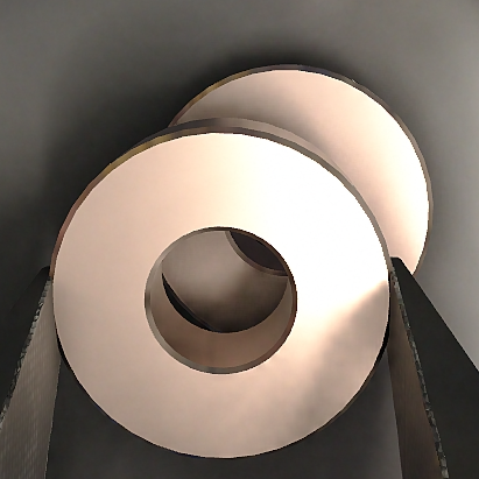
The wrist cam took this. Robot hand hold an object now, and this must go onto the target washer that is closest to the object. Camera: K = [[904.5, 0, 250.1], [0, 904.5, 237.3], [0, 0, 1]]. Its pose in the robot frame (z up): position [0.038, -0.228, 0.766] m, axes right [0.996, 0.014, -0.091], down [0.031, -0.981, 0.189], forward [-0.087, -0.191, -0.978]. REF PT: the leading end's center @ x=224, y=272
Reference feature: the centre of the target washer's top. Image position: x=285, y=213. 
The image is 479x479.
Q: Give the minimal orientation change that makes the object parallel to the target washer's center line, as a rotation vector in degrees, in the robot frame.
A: [-1, -5, 0]

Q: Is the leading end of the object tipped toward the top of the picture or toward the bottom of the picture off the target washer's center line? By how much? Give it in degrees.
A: 1 deg up

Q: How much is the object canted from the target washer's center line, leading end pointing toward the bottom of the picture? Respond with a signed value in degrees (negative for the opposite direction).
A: -1

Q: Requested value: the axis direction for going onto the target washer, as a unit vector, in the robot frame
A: [0.00, 0.00, -1.00]

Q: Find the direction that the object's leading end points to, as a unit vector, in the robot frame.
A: [-0.09, 0.02, -1.00]

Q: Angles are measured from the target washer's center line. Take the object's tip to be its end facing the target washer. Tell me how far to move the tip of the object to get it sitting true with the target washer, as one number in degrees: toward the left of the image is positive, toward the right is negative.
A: -5°

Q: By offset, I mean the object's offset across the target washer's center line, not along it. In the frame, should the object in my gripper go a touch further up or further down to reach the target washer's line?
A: up

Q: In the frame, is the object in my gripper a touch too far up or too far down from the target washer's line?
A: down
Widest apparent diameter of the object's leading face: 308 px
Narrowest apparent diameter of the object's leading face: 297 px
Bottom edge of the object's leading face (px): x=225, y=417
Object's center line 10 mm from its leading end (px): x=222, y=293
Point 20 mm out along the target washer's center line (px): x=275, y=242
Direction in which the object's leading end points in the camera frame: [0.01, -0.21, 0.98]
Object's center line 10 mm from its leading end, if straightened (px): x=214, y=291
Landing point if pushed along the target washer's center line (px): x=232, y=258
